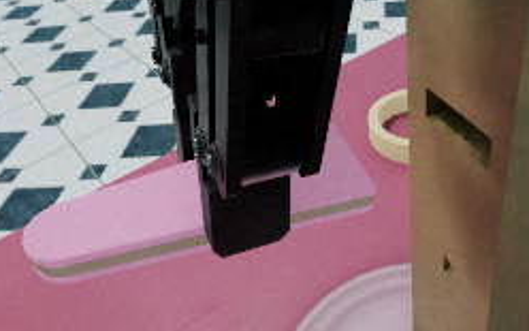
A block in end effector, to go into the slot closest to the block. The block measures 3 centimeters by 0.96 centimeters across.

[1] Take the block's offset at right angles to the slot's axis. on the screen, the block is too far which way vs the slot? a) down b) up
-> b
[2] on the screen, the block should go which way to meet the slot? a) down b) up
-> a
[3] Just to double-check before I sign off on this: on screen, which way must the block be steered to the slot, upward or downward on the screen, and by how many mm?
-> Downward, 2.2 mm
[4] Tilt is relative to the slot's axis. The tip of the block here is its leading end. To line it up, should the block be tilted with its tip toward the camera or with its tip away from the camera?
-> Tilt it 6° with its tip toward the camera.
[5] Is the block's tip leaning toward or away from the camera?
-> It's leaning away from the camera.
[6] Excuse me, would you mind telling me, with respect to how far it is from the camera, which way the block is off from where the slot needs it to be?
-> Too near the camera
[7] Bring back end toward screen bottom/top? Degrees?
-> Toward screen bottom, 6°
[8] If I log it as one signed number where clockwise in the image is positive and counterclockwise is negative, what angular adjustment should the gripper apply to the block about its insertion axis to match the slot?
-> -9°
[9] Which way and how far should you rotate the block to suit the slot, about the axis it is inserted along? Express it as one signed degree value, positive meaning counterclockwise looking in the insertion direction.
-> +9°
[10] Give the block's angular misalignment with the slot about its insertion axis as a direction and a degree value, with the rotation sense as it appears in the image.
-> clockwise 9 deg
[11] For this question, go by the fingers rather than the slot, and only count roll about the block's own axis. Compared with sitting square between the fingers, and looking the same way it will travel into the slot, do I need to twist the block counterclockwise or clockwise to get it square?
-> counterclockwise
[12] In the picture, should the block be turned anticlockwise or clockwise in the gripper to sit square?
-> anticlockwise
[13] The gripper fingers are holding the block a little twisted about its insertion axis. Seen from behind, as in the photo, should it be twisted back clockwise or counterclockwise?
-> Counterclockwise
